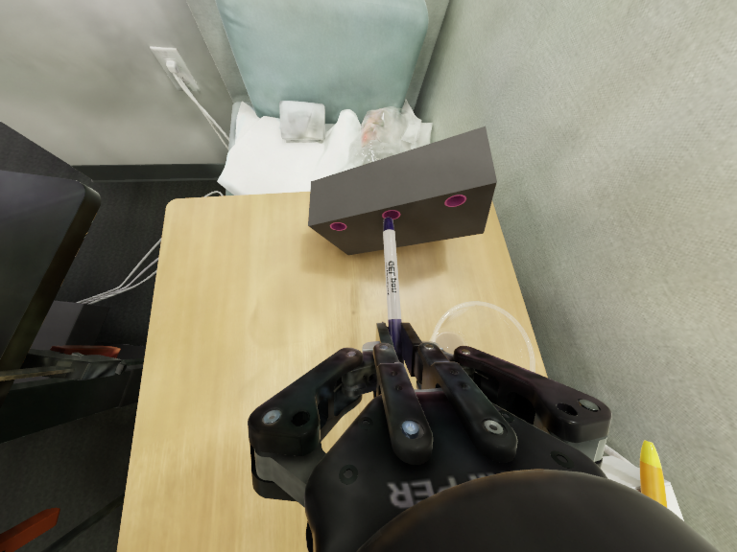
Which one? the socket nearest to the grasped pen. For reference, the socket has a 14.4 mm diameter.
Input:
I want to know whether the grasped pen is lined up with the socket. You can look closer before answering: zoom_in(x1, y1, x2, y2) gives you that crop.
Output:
zoom_in(340, 170, 440, 270)
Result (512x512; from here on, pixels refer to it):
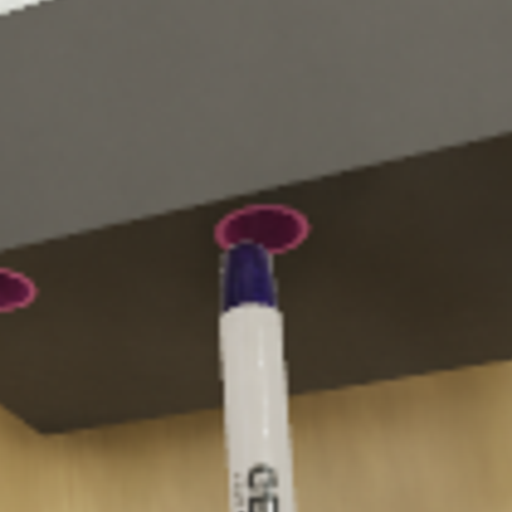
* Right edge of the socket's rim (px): (301, 228)
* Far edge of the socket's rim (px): (262, 252)
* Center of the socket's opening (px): (261, 231)
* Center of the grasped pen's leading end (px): (245, 247)
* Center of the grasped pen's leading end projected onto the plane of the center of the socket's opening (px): (244, 220)

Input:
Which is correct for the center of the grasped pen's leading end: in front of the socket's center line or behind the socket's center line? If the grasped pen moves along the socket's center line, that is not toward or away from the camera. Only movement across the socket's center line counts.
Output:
In front

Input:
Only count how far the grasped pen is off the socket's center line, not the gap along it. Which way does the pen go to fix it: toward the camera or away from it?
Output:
Away from the camera, 4.1 mm.
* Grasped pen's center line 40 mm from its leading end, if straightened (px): (254, 459)
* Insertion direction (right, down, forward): [-0.01, -0.96, 0.27]
